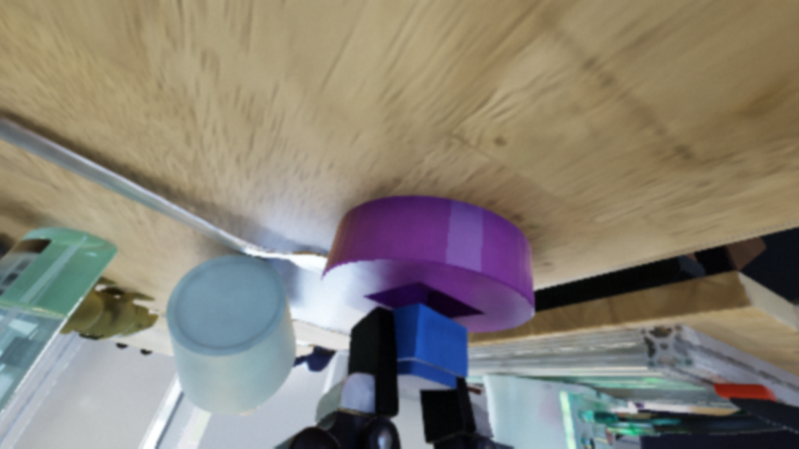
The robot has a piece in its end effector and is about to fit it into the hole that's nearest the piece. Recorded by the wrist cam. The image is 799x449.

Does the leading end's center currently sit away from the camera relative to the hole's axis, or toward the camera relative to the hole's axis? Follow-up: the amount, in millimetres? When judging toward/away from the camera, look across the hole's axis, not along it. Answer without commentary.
away, 12 mm
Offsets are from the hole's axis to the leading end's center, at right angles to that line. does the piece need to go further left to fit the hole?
no
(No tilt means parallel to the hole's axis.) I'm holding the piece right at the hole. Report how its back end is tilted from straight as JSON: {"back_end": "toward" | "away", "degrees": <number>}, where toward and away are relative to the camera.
{"back_end": "toward", "degrees": 4.6}
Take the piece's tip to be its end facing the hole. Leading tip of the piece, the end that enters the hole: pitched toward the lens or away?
Away
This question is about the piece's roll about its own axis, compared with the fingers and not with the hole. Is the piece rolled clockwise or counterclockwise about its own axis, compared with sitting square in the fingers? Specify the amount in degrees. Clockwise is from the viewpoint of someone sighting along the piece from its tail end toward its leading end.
clockwise, 8.7 deg
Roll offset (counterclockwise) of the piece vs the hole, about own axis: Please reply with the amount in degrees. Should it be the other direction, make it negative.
-6.2
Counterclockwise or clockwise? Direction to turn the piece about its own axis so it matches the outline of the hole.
counterclockwise
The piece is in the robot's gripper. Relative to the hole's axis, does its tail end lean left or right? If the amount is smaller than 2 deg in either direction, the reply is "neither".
right
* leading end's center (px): [415, 321]
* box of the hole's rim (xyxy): [362, 281, 487, 320]
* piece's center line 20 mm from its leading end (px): [411, 372]
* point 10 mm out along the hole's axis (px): [419, 329]
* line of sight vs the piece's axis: 72.0 deg
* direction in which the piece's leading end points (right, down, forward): [0.12, -0.80, 0.59]
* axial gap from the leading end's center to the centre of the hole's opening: 4 mm
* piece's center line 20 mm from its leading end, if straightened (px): [408, 372]
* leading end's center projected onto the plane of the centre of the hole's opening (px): [417, 311]
